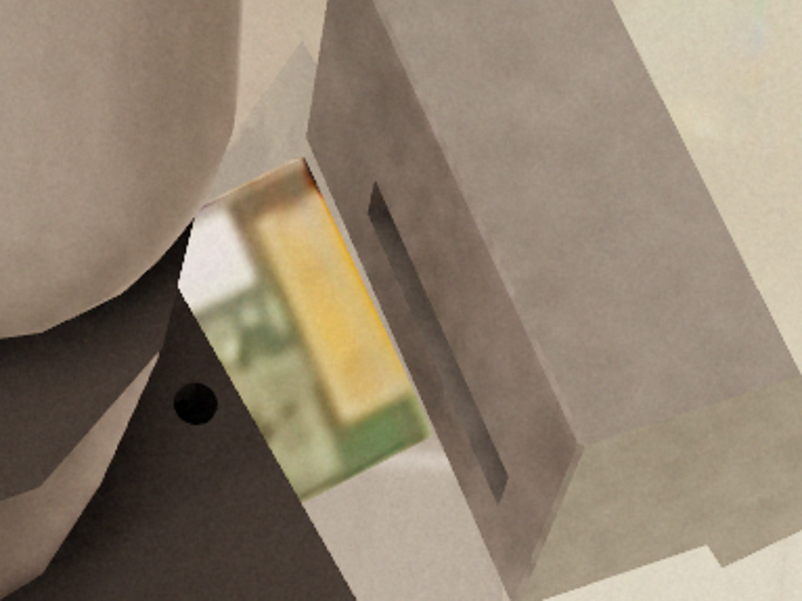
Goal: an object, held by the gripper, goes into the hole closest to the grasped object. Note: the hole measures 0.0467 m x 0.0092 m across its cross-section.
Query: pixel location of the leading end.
(368, 296)
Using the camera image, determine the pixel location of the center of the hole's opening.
(435, 340)
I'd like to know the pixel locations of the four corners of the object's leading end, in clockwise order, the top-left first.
(300, 155), (310, 154), (434, 435), (423, 434)
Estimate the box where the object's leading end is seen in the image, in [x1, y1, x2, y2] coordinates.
[300, 154, 434, 435]
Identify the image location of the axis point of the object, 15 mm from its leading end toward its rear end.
(271, 345)
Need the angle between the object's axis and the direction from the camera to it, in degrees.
71 degrees
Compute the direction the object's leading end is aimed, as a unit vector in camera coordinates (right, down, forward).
[0.85, -0.45, 0.29]
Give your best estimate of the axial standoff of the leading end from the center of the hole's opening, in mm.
6 mm
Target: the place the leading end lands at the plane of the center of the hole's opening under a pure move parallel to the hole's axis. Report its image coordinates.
(409, 284)
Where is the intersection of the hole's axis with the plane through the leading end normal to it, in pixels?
(393, 353)
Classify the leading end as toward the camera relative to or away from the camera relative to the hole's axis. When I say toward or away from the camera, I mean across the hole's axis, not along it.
Away
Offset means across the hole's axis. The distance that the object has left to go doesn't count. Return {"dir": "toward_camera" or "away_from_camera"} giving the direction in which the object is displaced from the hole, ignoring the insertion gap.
{"dir": "away_from_camera"}
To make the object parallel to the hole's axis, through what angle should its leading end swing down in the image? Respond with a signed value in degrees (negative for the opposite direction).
10
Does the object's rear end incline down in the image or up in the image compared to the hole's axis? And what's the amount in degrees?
Down, 10 degrees
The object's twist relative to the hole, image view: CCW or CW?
CW
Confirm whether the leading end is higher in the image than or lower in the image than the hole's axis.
Higher
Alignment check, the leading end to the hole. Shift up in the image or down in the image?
Down
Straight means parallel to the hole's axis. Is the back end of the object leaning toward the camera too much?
Yes
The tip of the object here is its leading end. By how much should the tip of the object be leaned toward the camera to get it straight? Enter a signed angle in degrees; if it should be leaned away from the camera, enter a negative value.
3°
